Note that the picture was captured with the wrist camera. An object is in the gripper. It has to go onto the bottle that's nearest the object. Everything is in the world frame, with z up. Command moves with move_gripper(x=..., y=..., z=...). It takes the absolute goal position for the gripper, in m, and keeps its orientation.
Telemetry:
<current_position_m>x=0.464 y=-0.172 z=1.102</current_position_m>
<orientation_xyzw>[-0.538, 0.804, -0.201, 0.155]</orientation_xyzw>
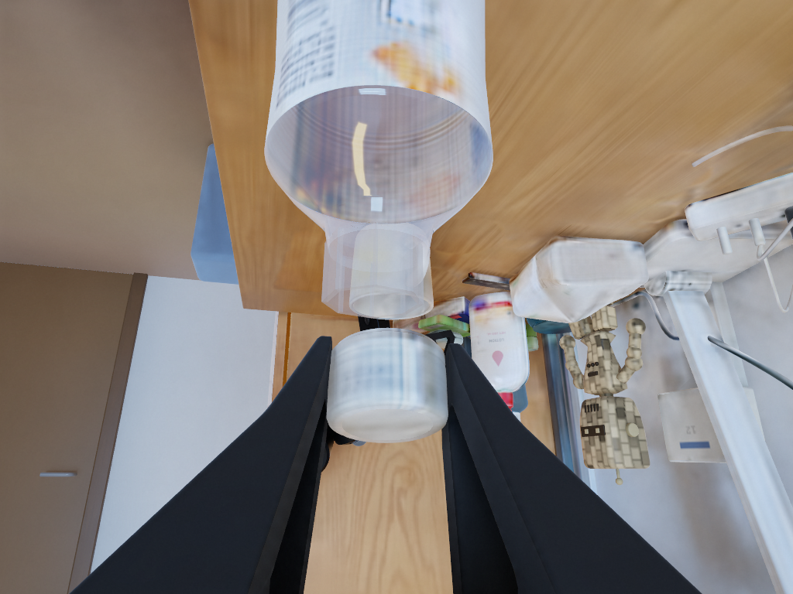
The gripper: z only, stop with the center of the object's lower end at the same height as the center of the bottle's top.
move_gripper(x=0.464, y=-0.172, z=1.093)

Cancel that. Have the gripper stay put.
move_gripper(x=0.464, y=-0.172, z=1.102)
